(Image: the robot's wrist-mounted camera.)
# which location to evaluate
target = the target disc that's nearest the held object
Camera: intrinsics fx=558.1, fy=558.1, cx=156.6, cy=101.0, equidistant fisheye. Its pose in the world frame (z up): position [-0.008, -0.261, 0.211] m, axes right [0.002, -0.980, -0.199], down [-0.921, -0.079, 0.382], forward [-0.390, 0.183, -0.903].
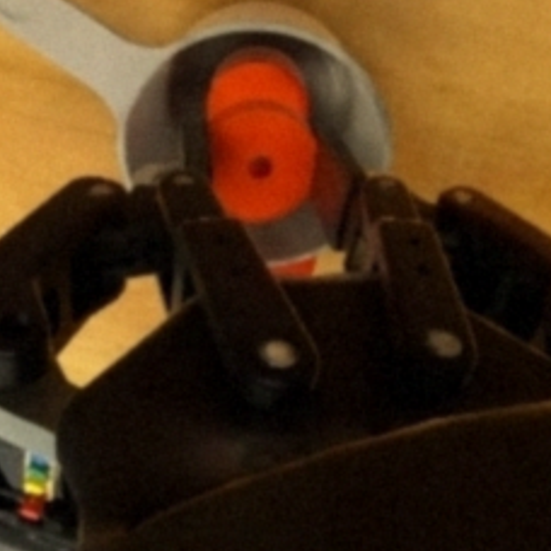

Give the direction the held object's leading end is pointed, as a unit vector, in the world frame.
[-0.03, 0.18, -0.98]
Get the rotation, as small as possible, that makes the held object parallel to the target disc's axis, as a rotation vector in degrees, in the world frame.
[-10, -2, 0]
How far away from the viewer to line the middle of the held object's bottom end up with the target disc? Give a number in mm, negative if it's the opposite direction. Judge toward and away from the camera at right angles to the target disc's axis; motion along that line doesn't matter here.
0.0
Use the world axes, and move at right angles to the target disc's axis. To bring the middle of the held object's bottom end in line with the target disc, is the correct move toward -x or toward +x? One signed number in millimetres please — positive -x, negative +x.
0.0
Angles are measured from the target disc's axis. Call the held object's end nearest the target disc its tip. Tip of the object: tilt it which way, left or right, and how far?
10° to the right
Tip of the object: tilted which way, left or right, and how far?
10° to the left
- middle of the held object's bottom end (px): (254, 154)
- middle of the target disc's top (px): (257, 110)
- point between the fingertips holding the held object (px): (255, 150)
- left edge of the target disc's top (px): (206, 106)
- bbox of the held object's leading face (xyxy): [194, 97, 313, 205]
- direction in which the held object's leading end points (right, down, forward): [0.02, -0.36, 0.93]
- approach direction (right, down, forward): [0.20, -0.38, 0.90]
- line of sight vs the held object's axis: 28 degrees
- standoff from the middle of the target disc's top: 34.1 mm
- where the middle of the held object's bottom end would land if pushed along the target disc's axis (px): (258, 110)
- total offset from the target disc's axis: 0.4 mm
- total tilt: 10 degrees
